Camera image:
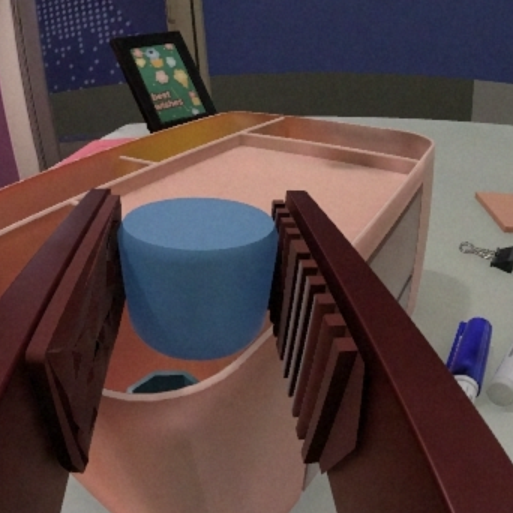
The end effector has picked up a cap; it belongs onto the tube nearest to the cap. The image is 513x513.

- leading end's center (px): (197, 321)
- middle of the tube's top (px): (165, 400)
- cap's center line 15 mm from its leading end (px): (198, 251)
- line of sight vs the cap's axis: 56°
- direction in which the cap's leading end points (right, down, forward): [-0.02, 0.93, 0.35]

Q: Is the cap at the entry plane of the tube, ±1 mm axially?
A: no
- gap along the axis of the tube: 22.3 mm
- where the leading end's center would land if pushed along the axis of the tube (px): (207, 395)

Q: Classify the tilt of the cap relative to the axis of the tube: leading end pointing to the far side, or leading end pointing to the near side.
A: near side

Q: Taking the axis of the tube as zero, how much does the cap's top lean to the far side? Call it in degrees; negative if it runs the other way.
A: 4

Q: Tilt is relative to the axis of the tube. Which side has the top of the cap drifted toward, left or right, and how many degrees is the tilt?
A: Right, 7°

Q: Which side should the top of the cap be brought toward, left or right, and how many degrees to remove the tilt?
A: Left, 7°
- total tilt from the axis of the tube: 8°
